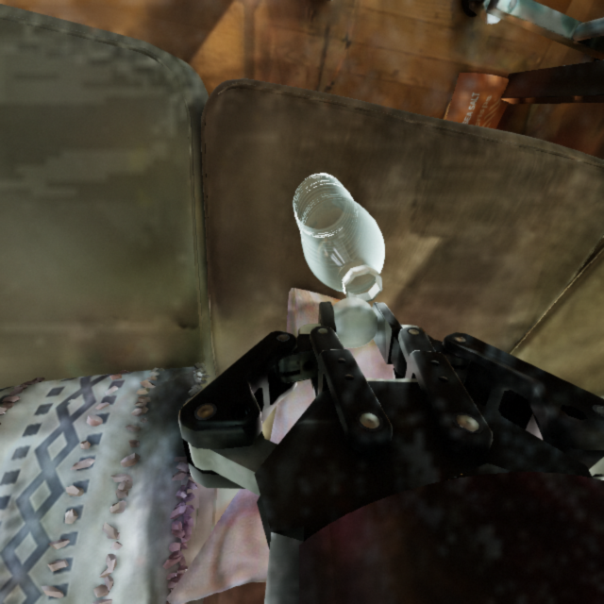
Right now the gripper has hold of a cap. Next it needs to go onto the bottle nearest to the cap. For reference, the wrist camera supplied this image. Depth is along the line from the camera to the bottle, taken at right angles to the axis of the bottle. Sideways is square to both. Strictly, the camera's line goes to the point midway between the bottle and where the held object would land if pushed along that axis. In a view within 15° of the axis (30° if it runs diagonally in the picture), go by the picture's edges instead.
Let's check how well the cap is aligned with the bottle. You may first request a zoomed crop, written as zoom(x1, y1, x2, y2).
zoom(270, 220, 400, 350)
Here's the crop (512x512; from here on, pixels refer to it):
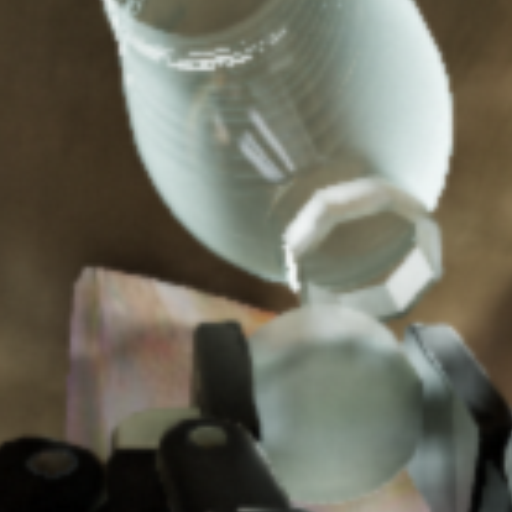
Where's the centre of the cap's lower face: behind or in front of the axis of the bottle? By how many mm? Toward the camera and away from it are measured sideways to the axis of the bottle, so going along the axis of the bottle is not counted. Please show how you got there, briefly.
Leading end at (317, 389), bottle at (369, 269)
Gap along the axis ≈ 8.8 mm
Pushed straight on, it lands at (305, 356)
Its miss has a component of 55.7 px away from the viewer
Scale that way ≈ 4.78 px/mm
Offset = 55.7 / 4.78 = 11.7 mm
So: Behind, 11.7 mm
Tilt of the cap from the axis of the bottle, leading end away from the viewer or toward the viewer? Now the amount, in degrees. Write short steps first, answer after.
If it were straight, the cap would be seen about 43° from end-on
It's seen about 28° from end-on
Its tail end leans 43 - 28 = 15° toward the viewer, so its leading end points away from the viewer
So: Away, 15 deg
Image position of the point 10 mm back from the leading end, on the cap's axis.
(328, 418)
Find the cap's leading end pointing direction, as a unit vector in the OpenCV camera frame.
[0.00, -0.38, 0.93]
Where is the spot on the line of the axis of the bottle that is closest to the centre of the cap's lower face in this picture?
(385, 301)
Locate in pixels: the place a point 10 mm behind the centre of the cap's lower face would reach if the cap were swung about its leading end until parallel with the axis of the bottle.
(332, 431)
